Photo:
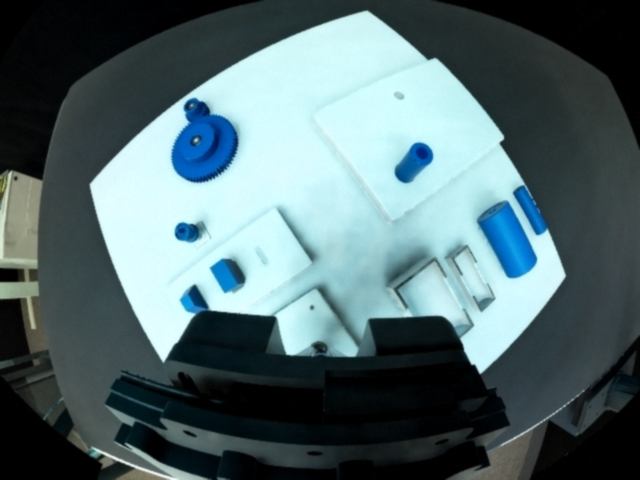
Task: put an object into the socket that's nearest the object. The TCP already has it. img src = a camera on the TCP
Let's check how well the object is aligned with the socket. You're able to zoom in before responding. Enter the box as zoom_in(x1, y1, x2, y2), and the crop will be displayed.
zoom_in(280, 310, 380, 410)
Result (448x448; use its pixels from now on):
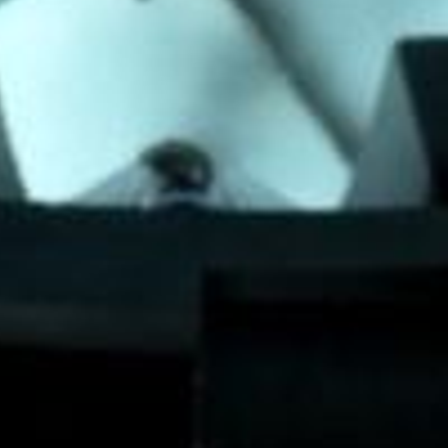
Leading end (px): (183, 200)
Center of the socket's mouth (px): (173, 175)
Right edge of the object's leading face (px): (208, 201)
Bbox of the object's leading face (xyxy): [157, 176, 208, 224]
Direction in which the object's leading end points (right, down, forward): [0.02, 0.23, 0.97]
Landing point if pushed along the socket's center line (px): (183, 196)
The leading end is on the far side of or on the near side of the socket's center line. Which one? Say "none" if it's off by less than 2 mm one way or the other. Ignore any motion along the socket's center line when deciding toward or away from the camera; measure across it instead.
Far side
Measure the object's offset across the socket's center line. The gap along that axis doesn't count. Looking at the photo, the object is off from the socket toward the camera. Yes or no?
No
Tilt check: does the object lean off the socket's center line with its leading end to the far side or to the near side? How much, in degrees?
Unclear from this view: probably between 26° to the near side and 14° to the far side. I'd look again from closer, or from another side.
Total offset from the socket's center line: 4.1 mm
